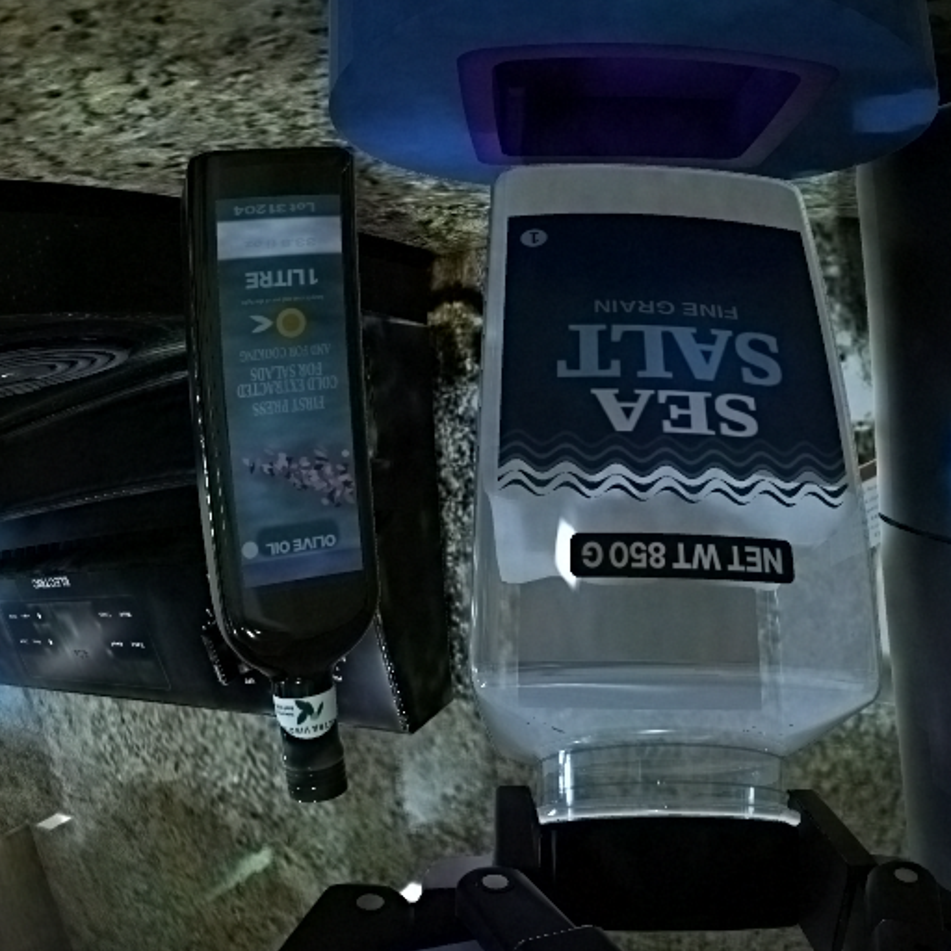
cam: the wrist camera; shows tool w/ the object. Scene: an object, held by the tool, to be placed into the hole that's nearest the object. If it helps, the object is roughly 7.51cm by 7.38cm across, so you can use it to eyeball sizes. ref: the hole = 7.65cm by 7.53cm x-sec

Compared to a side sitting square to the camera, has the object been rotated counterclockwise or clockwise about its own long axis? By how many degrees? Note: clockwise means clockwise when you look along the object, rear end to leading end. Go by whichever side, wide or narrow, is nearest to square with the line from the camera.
clockwise, 7 deg

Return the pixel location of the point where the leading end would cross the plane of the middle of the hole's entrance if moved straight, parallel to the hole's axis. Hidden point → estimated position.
[630, 107]

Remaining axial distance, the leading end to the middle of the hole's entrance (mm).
46.6 mm

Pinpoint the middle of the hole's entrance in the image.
[634, 114]

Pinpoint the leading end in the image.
[638, 261]

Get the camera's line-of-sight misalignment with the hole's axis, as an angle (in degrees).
67 deg

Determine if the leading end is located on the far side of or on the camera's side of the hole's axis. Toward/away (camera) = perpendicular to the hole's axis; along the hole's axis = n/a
camera's side

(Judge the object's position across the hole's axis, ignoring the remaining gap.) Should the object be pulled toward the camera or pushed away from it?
pushed

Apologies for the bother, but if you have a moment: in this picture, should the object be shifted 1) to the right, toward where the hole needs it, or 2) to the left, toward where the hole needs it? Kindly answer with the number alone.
1

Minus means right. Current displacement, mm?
1.0 mm

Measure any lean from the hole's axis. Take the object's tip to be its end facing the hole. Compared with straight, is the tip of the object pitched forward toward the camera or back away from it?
The tip is pitched back away from the camera.

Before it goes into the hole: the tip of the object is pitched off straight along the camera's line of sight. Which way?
Away from the lens

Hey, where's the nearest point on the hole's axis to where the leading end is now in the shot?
[642, 265]

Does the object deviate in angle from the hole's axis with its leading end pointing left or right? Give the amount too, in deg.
left, 1 deg
